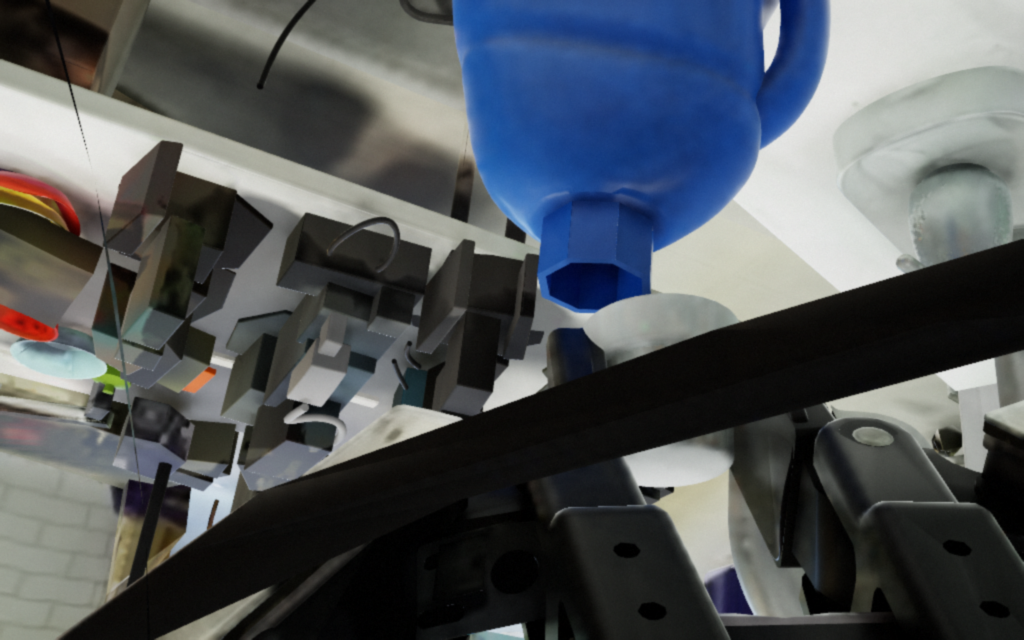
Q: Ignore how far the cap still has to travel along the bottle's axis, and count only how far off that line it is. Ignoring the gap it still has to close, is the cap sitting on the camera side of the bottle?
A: Yes
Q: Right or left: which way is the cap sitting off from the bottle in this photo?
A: right
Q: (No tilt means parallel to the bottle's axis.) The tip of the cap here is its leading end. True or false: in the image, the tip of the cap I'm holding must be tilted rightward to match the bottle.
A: True
